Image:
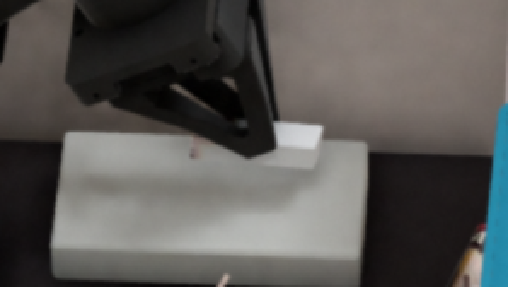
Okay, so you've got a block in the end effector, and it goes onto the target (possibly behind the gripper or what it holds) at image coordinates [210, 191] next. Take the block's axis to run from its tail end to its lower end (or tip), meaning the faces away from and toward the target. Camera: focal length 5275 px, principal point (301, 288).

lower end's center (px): (255, 153)
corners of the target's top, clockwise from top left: (65, 129), (367, 139), (359, 255), (50, 244)
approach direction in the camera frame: [0.01, 0.70, 0.72]
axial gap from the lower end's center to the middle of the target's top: 19.0 mm
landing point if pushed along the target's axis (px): (256, 185)

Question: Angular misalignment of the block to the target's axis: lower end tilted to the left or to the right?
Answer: left

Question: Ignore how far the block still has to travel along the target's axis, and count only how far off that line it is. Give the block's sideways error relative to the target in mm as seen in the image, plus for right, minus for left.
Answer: +19.3 mm

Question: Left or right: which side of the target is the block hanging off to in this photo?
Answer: right

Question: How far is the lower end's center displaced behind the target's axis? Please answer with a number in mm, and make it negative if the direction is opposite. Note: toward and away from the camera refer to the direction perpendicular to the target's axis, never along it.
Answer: 2.9

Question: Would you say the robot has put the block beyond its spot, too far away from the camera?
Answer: Yes
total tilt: 5°
